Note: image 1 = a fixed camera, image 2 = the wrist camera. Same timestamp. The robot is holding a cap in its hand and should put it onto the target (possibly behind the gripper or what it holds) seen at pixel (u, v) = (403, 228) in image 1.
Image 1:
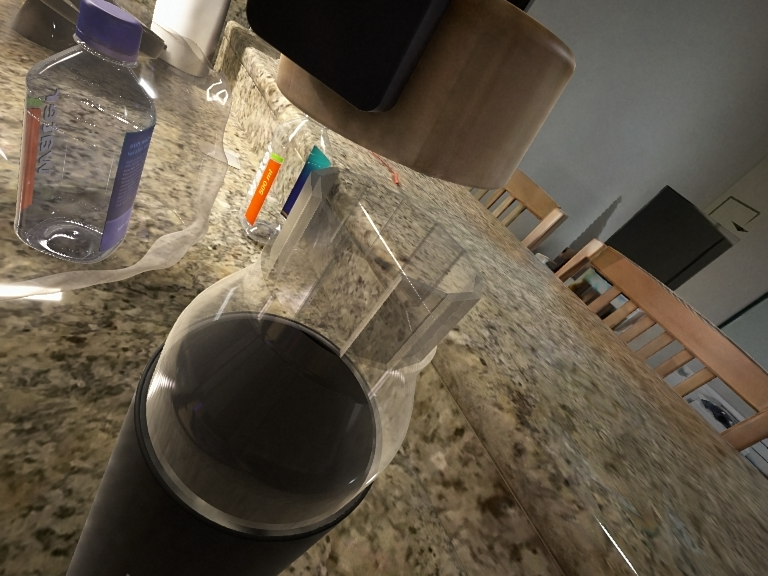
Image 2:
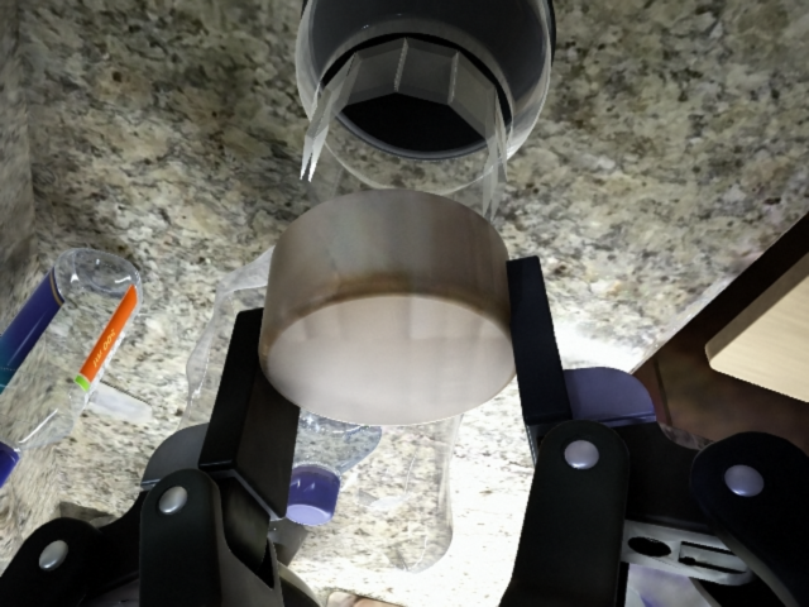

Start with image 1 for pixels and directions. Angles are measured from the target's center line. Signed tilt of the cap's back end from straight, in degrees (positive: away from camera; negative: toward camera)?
-3°
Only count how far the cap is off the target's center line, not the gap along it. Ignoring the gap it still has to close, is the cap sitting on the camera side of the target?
No
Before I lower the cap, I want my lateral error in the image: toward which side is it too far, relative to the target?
The left.
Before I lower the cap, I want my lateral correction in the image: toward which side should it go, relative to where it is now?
The right.
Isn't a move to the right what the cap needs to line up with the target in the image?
Yes
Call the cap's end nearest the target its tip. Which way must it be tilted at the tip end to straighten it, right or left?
left
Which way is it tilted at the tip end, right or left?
right
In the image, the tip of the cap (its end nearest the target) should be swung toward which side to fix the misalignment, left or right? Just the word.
left
